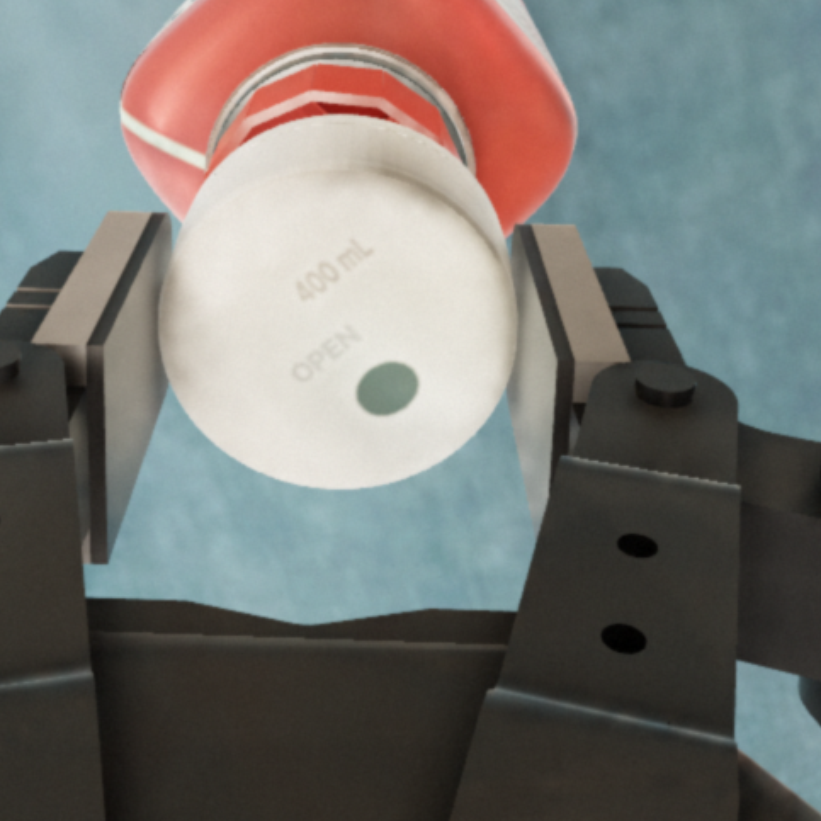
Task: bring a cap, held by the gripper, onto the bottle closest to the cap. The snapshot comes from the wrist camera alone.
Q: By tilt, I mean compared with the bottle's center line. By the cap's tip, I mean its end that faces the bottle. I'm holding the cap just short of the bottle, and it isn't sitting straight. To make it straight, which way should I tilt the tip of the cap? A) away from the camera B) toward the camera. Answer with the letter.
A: A
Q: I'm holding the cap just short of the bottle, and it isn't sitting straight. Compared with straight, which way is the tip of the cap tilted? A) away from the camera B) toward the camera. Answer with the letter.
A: B
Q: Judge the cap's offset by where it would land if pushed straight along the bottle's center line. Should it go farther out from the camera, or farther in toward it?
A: Farther in toward the camera, 3.2 mm.
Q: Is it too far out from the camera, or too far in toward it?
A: Too far out from the camera, 3.2 mm.
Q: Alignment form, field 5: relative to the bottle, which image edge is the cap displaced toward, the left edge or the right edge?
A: Right edge
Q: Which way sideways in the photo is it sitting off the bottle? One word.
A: right
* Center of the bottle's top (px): (332, 220)
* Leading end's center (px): (342, 267)
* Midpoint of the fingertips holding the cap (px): (338, 315)
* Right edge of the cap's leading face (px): (505, 285)
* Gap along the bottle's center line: 7.5 mm
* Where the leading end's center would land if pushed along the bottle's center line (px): (344, 245)
